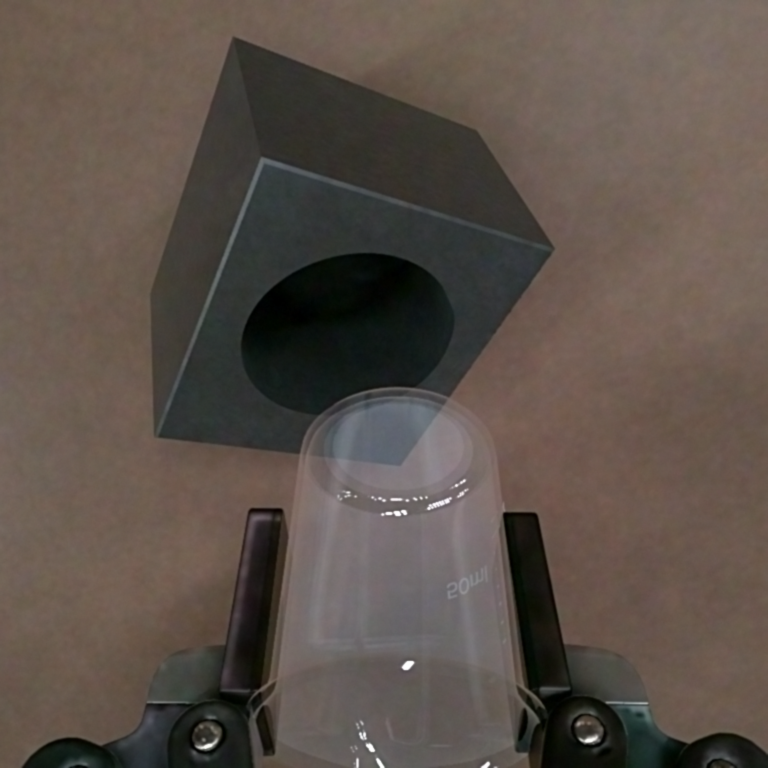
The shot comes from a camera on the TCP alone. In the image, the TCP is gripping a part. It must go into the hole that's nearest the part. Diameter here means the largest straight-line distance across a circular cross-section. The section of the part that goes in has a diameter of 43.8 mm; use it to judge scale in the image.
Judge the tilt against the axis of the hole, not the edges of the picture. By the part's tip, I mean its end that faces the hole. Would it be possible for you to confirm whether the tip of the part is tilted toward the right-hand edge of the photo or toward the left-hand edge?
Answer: It is tilted toward the right-hand edge.
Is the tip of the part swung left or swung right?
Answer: It's swung right.
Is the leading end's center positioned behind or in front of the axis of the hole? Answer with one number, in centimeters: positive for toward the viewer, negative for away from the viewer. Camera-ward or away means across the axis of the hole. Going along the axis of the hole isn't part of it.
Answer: -1.87
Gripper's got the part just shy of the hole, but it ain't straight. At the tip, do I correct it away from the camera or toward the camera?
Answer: Toward
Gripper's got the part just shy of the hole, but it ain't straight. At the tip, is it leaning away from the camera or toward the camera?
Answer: Away
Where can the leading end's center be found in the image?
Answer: (398, 447)
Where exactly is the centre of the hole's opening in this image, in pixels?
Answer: (350, 342)
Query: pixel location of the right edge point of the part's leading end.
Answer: (488, 437)
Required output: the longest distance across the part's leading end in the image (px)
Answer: 181
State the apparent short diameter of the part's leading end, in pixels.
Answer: 119
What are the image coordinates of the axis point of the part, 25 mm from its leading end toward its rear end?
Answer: (397, 541)
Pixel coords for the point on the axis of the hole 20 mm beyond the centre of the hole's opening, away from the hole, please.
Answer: (369, 407)
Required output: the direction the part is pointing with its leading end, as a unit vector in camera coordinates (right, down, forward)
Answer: [0.02, -0.70, 0.72]
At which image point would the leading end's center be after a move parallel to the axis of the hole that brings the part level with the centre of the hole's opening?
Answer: (380, 391)
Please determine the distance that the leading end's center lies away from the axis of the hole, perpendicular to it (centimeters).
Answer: 1.90
